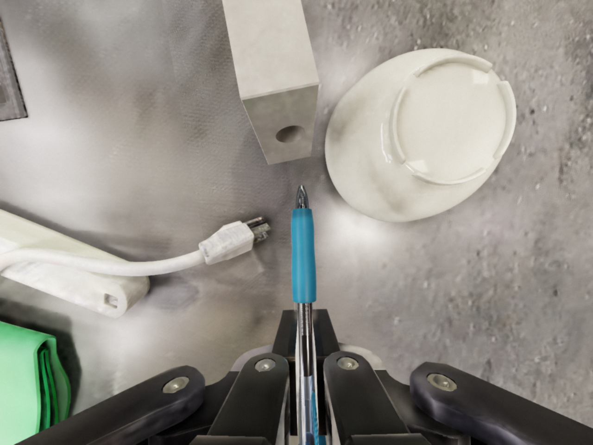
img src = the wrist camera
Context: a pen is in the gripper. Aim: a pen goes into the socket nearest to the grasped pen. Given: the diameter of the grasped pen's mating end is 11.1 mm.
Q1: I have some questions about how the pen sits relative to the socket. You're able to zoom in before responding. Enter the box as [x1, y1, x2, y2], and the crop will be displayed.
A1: [170, 100, 360, 290]
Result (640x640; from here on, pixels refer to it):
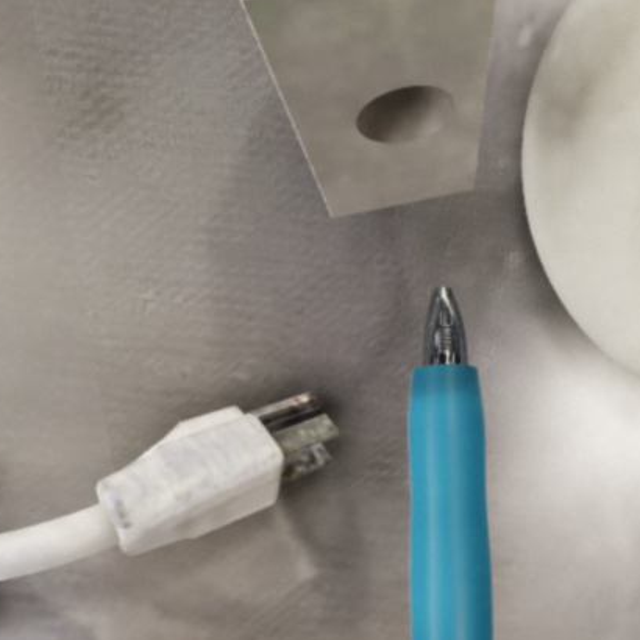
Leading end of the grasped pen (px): x=442, y=289
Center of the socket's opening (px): x=406, y=116
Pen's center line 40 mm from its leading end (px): x=451, y=567
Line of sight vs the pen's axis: 71°
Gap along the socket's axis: 25.7 mm
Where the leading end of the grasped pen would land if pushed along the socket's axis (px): x=408, y=126
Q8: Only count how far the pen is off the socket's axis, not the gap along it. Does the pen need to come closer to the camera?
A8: Yes.
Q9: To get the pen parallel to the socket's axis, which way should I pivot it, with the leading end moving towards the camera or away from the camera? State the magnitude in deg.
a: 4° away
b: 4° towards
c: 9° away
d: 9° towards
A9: b
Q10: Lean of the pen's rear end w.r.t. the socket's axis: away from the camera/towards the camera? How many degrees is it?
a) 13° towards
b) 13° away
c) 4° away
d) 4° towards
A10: d
